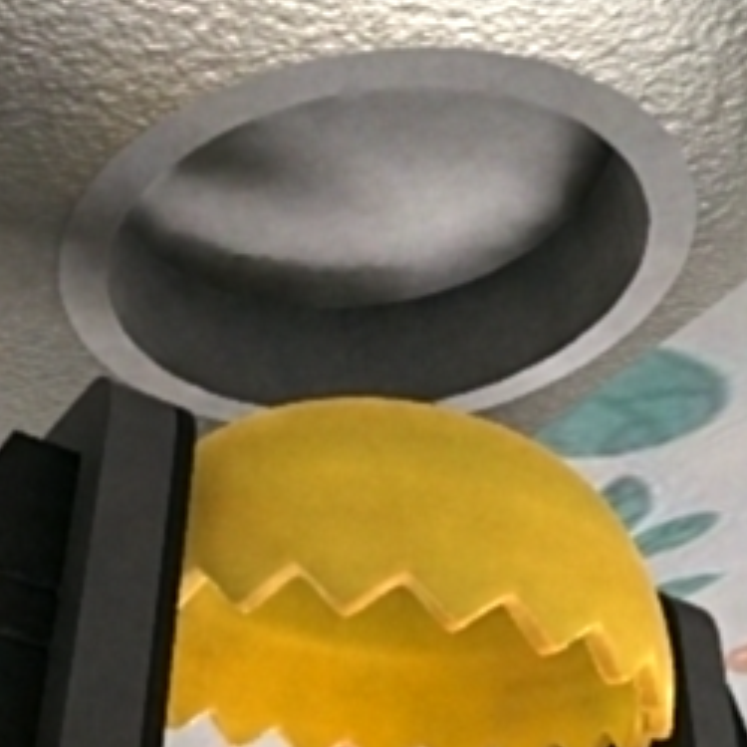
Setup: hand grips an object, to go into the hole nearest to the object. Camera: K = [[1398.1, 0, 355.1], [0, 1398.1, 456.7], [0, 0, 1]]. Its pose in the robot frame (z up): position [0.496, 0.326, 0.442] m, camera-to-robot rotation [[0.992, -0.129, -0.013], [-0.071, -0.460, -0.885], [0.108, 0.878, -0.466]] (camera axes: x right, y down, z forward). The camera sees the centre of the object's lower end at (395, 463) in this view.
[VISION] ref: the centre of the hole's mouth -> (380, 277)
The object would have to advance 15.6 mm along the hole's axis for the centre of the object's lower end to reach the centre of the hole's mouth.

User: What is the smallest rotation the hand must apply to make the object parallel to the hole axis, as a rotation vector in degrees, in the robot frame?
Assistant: [-2, 13, 0]
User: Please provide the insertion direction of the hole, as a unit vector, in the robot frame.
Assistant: [0.00, 0.00, -1.00]
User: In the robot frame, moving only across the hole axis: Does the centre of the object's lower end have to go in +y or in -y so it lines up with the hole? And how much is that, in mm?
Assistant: 5 mm +y
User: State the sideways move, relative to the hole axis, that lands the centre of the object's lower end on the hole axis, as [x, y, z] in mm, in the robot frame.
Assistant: [0.8, 5.4, 0.0]
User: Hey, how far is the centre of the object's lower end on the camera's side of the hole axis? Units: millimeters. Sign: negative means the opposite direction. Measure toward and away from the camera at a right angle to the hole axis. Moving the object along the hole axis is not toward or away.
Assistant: -5
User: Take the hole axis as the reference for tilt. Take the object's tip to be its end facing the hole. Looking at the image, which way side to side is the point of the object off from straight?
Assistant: Right
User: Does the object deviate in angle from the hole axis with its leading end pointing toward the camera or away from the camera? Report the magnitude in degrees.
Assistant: 1° toward
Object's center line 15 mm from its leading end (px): (375, 630)
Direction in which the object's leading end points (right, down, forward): [0.12, -0.90, 0.43]
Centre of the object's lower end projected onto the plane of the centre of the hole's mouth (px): (374, 312)
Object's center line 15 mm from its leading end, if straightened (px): (418, 628)
